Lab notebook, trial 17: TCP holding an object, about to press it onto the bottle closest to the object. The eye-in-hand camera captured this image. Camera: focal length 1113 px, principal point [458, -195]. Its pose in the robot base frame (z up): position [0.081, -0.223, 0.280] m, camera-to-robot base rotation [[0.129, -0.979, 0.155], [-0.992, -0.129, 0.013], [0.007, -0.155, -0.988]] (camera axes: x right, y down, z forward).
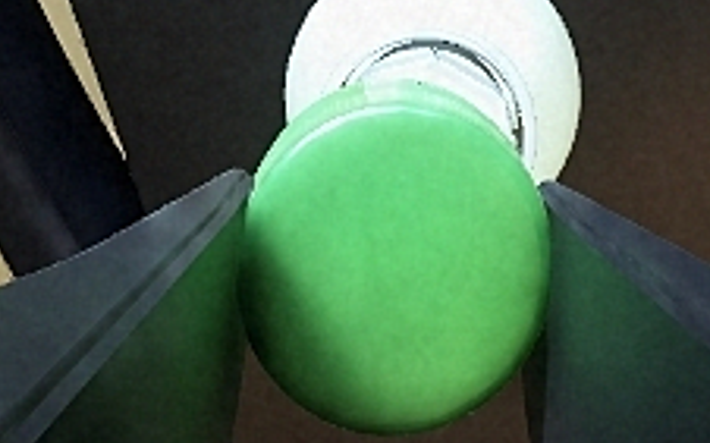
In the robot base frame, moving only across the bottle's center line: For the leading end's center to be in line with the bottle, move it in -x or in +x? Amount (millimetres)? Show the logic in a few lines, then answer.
Move right ≈ 2.5 mm, along [0.13, -0.99, 0.00]
Move down in the image ≈ -3.7 mm, along [-0.99, -0.13, 0.00]
x: 2.5 × 0.13 + -3.7 × -0.99 = 4.0 mm
Answer: +x, 4.0 mm
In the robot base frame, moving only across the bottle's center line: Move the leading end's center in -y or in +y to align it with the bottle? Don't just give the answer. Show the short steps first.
Move right ≈ 2.5 mm, along [0.13, -0.99, 0.00]
Move down in the image ≈ -3.7 mm, along [-0.99, -0.13, 0.00]
y: 2.5 × -0.99 + -3.7 × -0.13 = -2.0 mm
Answer: -y
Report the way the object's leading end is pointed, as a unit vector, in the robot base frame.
[0.00, 0.08, -1.00]
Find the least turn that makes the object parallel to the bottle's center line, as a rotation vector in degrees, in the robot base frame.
[-5, 0, 0]
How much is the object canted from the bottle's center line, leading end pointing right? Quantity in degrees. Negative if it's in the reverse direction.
-5
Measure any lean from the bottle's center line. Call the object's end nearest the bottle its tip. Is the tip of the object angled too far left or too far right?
Too far left
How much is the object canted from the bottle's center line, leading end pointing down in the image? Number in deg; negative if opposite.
0
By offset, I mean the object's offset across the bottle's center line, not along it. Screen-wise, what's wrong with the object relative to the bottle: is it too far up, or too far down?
It's too far down on the screen.
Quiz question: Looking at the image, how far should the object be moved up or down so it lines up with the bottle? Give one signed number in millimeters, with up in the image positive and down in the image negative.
+3.7 mm
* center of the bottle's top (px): [421, 159]
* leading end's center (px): [390, 220]
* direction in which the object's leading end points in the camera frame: [-0.09, 0.15, 0.99]
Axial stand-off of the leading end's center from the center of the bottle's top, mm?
Can't tell exactly from nearly end-on: probably 6 to 19 mm. A side view would settle it.
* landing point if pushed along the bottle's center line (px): [396, 196]
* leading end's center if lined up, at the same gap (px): [418, 178]
